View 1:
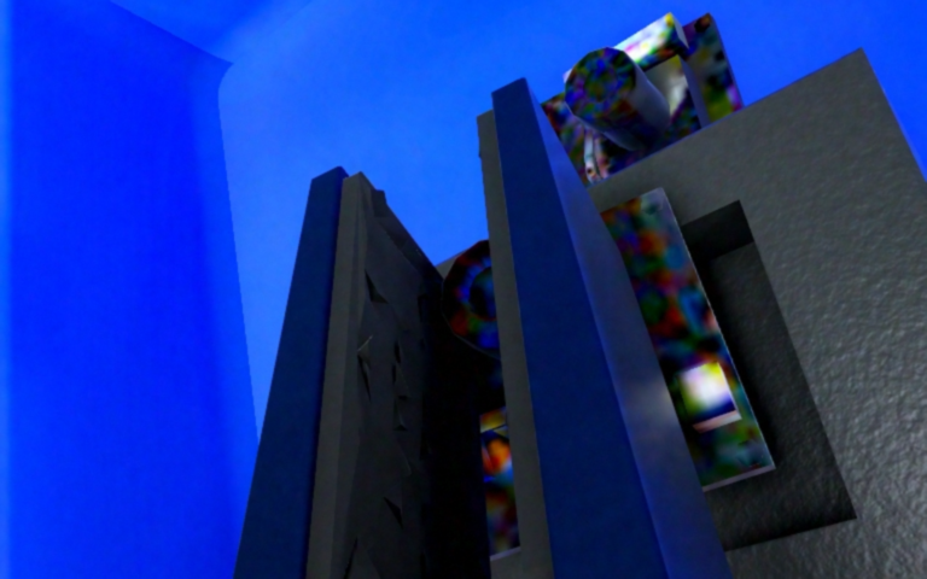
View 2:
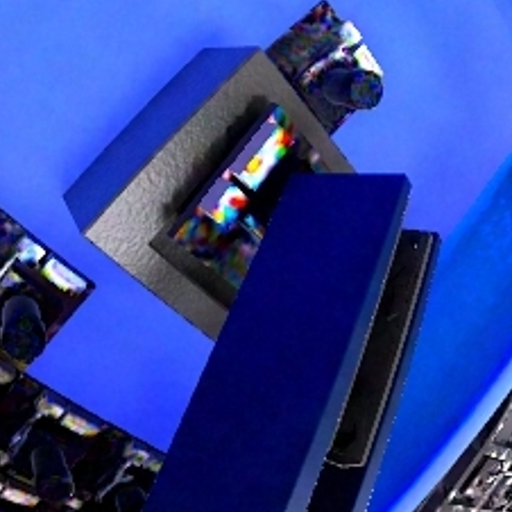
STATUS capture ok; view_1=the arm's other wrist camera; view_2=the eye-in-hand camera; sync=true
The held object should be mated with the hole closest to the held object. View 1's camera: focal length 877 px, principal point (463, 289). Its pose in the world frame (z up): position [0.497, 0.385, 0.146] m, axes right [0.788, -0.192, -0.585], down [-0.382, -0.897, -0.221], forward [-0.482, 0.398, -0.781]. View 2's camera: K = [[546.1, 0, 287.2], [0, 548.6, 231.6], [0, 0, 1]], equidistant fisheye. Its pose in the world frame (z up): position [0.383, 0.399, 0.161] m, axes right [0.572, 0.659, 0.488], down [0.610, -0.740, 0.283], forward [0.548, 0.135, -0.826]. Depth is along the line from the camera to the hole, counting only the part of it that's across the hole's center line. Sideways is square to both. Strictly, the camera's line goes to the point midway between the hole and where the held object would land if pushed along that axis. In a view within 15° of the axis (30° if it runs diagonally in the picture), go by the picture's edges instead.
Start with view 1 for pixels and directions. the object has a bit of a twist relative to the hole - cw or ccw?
ccw

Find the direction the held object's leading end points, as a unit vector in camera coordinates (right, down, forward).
[0.42, 0.34, 0.84]

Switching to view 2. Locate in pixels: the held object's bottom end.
(264, 211)

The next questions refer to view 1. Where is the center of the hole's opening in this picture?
(639, 402)

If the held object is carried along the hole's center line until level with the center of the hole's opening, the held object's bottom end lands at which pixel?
(594, 381)

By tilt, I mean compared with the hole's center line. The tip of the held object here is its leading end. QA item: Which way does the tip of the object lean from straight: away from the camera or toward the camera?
The tip leans 8° away from the camera.

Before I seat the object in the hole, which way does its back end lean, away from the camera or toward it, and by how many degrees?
Toward the camera, by 8 degrees.

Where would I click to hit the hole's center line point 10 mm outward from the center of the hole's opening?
(603, 392)

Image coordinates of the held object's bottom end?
(575, 375)

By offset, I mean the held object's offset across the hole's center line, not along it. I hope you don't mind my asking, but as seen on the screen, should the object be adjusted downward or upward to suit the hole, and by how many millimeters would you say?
Downward, 1 mm

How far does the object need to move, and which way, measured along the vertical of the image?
1 mm toward the bottom

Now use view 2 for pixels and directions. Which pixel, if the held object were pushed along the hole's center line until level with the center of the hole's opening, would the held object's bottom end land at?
(254, 205)

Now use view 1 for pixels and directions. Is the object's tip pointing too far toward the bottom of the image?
Yes

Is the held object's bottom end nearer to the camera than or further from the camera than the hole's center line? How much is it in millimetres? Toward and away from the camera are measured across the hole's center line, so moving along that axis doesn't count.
Further, 7 mm

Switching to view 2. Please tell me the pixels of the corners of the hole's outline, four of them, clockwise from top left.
(259, 119), (346, 223), (251, 332), (145, 242)

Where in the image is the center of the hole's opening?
(254, 232)

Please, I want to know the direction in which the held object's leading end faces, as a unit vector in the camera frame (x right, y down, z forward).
[-0.63, -0.36, 0.69]

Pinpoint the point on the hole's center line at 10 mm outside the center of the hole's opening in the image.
(273, 244)
